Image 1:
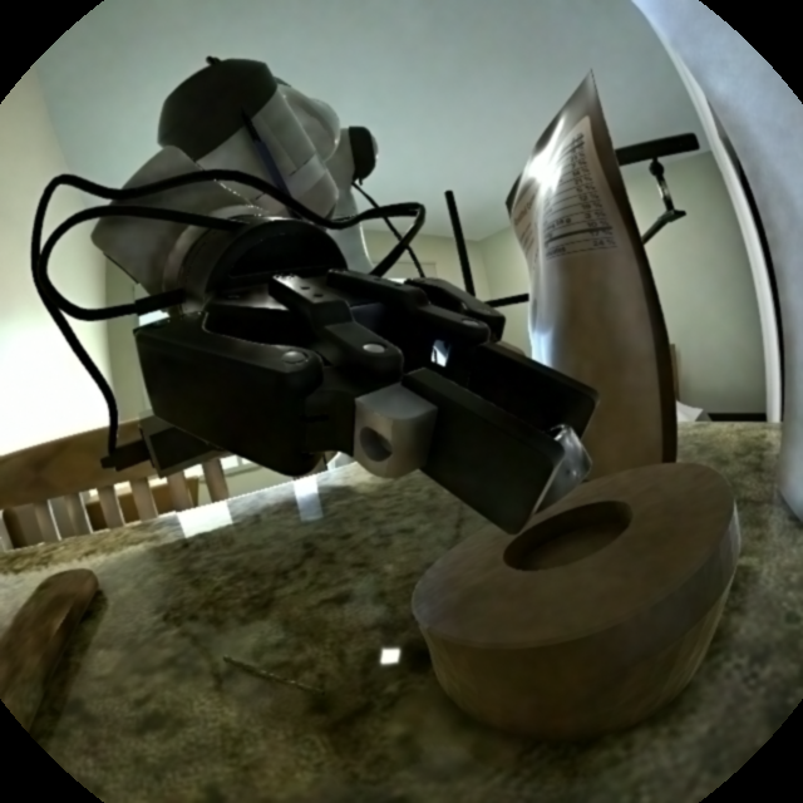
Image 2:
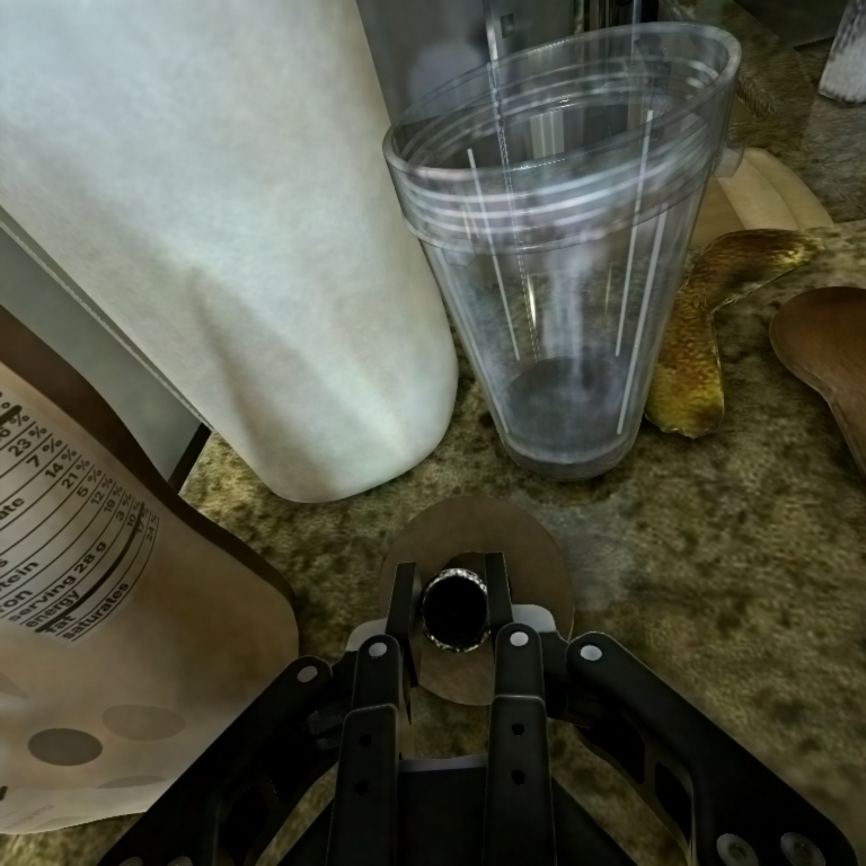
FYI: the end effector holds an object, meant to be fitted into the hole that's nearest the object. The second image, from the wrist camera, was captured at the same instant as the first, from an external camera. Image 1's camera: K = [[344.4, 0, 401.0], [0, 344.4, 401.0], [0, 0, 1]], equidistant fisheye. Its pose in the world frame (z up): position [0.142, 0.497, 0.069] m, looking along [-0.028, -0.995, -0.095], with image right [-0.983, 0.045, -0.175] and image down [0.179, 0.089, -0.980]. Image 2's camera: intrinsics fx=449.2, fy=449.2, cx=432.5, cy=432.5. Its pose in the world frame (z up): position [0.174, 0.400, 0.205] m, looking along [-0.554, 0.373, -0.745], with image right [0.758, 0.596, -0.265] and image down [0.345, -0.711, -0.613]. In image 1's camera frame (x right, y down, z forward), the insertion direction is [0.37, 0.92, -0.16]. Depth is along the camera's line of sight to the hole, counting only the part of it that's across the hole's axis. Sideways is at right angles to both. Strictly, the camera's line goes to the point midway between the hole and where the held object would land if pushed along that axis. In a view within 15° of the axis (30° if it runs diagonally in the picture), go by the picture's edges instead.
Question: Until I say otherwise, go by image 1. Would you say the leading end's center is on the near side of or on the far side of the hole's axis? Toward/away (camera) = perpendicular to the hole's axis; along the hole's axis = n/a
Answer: far side
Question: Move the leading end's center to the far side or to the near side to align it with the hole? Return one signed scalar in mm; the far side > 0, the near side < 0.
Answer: -5.7
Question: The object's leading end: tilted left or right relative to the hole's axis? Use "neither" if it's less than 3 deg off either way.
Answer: right
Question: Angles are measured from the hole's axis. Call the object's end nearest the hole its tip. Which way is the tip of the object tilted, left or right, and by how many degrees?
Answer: Right, 10 degrees
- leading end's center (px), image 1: (543, 490)
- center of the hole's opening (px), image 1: (567, 532)
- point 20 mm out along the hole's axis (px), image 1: (540, 456)
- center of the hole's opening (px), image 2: (470, 592)
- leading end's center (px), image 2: (457, 606)
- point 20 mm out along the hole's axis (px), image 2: (460, 591)
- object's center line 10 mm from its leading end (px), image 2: (455, 610)
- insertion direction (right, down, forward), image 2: [0.26, 0.34, 0.91]
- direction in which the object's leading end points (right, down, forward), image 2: [0.11, 0.25, 0.96]
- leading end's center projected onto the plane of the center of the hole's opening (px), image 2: (463, 606)
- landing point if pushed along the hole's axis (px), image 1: (556, 528)
